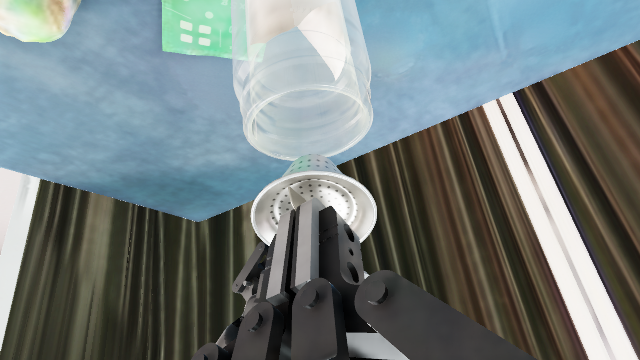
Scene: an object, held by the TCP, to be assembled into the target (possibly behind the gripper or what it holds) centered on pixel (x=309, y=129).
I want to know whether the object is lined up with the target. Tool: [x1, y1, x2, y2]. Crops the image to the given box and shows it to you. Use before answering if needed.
[210, 40, 440, 270]
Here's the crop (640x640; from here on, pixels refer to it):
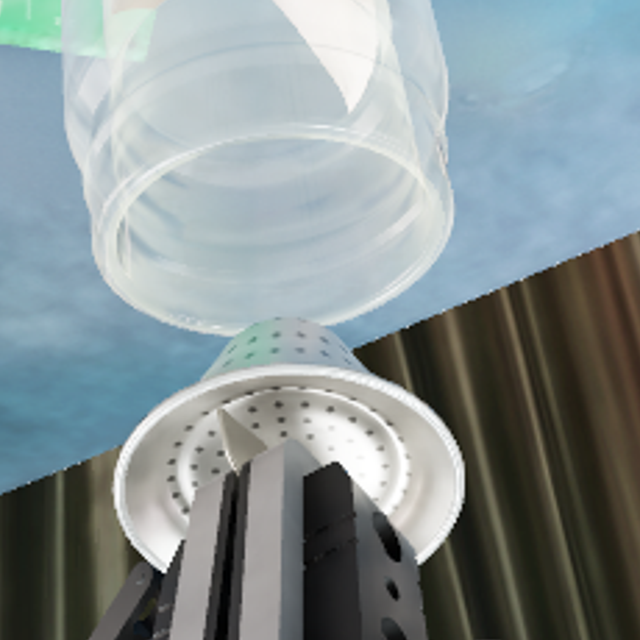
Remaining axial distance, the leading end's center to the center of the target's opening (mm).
17.2 mm
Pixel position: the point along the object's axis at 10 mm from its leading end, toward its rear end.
(287, 413)
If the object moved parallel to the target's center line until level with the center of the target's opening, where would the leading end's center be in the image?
(273, 275)
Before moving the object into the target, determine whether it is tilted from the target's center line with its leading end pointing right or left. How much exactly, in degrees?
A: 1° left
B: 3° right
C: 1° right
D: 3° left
B
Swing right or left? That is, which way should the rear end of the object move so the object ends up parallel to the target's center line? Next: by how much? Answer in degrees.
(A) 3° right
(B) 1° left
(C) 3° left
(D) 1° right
A
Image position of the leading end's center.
(285, 369)
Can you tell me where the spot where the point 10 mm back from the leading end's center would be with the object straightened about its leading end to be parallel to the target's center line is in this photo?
(293, 428)
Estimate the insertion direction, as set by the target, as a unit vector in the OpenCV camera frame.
[-0.12, -0.89, 0.45]
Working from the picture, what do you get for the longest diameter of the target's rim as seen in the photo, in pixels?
320 px
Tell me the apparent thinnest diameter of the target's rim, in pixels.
186 px
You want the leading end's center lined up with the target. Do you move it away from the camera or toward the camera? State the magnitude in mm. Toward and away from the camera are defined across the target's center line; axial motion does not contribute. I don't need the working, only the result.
Toward, 7.4 mm
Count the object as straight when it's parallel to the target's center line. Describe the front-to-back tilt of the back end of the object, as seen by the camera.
Leaning toward the camera
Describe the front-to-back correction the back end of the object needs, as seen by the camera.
Leaning away from the camera
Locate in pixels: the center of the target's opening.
(276, 248)
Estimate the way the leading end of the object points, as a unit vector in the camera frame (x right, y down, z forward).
[-0.04, -0.66, 0.75]
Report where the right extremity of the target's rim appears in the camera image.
(434, 227)
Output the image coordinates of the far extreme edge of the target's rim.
(286, 327)
